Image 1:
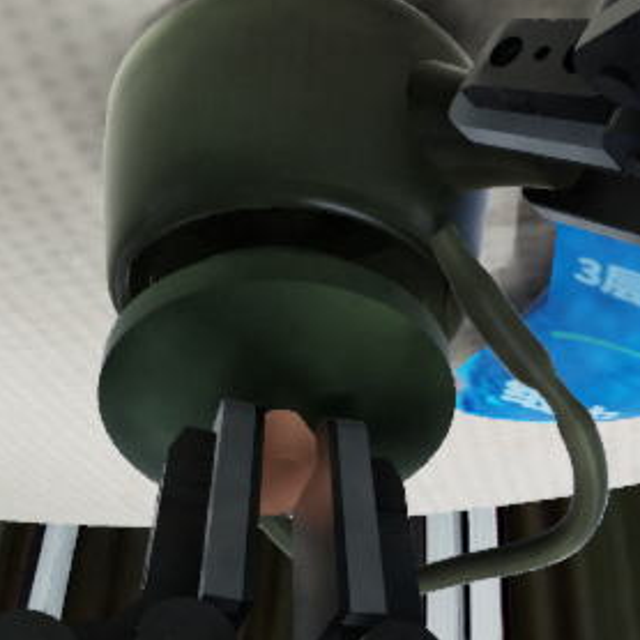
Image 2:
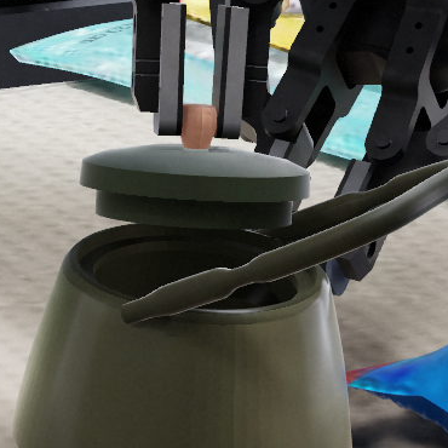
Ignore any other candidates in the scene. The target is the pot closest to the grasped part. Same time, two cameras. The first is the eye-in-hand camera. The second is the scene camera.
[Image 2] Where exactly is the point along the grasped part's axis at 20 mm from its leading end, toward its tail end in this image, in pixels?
[197, 147]
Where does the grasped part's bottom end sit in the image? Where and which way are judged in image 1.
[277, 361]
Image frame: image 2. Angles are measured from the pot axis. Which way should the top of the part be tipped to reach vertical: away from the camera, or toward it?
toward
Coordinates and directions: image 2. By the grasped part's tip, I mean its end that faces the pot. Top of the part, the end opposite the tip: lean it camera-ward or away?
Camera-ward
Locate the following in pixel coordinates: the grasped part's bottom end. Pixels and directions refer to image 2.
[193, 217]
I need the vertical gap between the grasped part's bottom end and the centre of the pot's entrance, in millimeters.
13 mm
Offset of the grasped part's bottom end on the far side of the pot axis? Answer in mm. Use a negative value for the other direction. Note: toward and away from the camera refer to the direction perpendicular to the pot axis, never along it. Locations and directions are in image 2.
4
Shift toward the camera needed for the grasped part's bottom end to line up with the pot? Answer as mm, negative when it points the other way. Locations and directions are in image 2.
4
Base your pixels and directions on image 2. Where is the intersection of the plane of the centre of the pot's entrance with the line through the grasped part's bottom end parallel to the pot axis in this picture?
[189, 259]
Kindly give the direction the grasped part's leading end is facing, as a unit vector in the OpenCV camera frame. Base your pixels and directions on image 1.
[0.02, -0.50, 0.86]
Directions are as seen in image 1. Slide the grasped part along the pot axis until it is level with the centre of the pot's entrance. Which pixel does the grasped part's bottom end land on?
[281, 308]
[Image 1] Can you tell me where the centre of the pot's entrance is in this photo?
[286, 319]
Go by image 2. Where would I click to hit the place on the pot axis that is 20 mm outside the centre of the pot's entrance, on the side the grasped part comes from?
[202, 199]
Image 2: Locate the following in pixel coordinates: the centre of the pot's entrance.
[197, 264]
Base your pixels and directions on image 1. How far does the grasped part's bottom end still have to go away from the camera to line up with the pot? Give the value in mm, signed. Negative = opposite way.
4
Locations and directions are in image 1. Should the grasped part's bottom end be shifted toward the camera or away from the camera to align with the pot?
Away
